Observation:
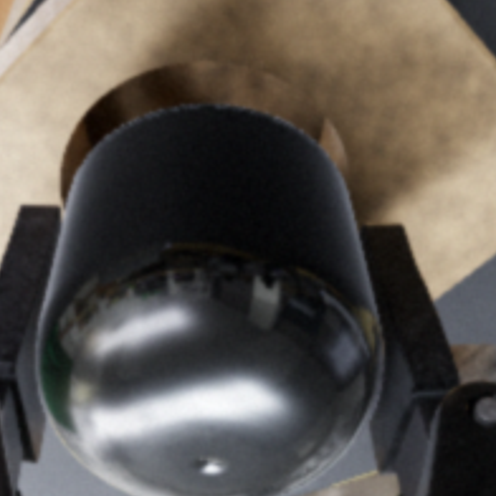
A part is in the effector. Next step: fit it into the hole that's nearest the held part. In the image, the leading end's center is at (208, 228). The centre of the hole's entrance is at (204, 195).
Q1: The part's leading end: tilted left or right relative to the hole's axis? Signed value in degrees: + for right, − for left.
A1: 1

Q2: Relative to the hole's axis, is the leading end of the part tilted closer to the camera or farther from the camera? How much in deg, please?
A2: closer, 1 degree

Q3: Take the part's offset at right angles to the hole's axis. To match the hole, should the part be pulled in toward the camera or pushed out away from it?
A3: Pulled in

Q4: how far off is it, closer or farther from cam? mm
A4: farther, 3.9 mm
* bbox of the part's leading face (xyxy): [68, 102, 350, 327]
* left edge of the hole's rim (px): (60, 194)
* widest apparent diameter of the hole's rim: 289 px
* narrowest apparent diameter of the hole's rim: 240 px
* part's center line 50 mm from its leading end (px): (209, 451)
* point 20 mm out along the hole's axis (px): (205, 261)
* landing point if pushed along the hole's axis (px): (208, 212)
